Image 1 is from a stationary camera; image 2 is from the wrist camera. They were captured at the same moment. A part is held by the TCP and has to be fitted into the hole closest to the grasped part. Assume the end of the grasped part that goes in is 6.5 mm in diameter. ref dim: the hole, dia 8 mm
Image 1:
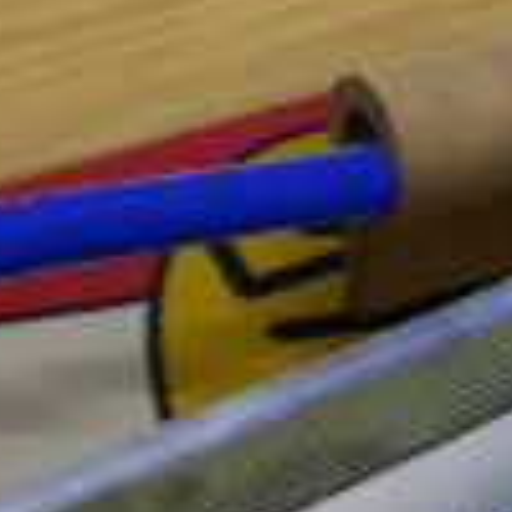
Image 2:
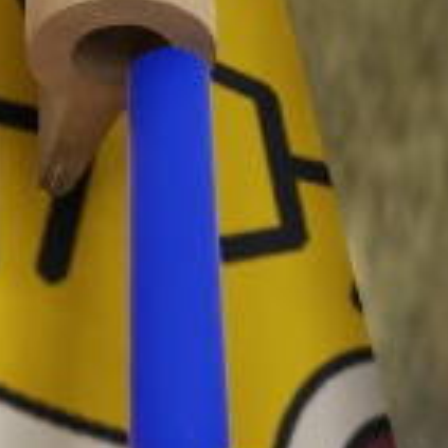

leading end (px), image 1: (378, 178)
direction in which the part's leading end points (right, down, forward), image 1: [0.90, -0.14, 0.42]
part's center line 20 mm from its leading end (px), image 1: (180, 210)

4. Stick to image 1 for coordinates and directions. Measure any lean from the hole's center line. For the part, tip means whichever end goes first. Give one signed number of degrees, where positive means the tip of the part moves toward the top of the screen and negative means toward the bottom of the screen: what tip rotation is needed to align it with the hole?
5
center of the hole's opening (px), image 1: (363, 149)
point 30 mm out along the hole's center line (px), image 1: (65, 227)
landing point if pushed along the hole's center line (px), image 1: (383, 177)
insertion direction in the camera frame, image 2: [-0.10, -0.83, 0.54]

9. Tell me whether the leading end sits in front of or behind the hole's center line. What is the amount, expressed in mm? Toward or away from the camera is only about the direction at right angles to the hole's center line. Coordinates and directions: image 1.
2.5 mm in front

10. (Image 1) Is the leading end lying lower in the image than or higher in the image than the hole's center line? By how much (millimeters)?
3.0 mm lower

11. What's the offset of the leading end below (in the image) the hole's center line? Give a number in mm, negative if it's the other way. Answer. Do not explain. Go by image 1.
+3.0

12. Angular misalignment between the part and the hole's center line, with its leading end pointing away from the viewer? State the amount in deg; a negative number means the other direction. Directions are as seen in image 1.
+1
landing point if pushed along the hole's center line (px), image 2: (168, 68)
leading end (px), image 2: (168, 73)
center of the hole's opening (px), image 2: (122, 56)
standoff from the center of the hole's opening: 0.5 mm
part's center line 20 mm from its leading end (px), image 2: (175, 282)

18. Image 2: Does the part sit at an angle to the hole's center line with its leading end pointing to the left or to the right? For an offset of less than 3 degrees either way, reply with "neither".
neither
